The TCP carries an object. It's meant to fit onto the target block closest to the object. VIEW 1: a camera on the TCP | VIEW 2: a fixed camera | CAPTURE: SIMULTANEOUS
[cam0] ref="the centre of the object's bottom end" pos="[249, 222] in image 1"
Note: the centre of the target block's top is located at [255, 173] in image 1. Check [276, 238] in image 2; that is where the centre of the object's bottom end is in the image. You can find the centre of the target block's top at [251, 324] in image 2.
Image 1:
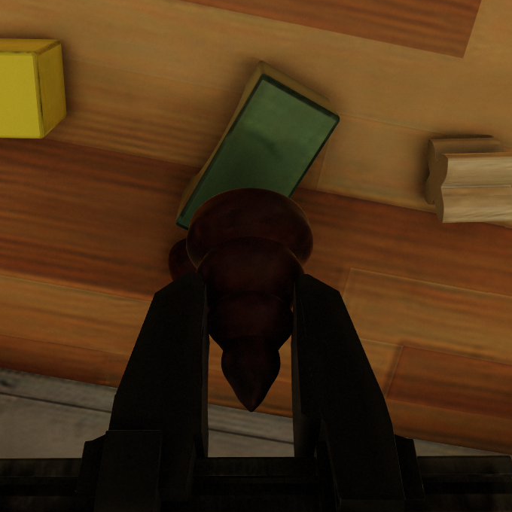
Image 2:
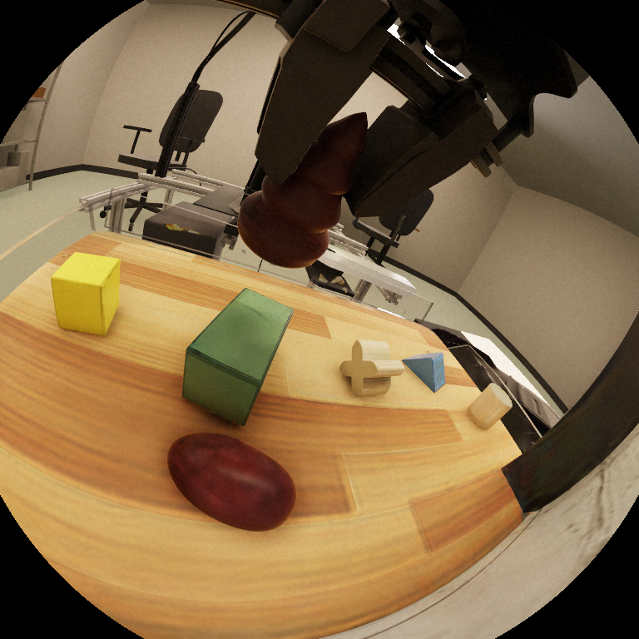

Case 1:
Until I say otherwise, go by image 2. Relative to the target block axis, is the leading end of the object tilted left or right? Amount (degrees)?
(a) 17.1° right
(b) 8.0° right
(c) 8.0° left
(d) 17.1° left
c
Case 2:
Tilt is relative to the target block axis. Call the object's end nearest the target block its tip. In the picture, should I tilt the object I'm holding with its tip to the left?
No
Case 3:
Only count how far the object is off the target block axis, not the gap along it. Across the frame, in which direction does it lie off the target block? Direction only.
left
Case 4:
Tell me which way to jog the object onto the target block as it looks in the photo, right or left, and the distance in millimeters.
Right, 2.2 millimeters
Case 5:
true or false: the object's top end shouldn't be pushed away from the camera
false
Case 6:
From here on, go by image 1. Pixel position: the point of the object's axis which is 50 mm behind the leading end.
[251, 399]
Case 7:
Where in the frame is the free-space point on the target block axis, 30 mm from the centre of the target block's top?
[256, 210]
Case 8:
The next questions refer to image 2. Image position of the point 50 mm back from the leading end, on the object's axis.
[359, 119]
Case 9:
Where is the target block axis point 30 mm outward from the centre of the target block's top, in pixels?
[273, 261]
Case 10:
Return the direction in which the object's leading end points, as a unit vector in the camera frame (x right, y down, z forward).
[-0.52, 0.48, 0.71]
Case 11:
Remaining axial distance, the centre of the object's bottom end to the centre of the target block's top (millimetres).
38.8 mm
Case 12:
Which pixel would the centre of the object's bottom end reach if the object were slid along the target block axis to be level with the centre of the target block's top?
[246, 323]
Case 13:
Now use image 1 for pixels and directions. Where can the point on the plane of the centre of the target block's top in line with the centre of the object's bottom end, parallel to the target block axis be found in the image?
[248, 173]
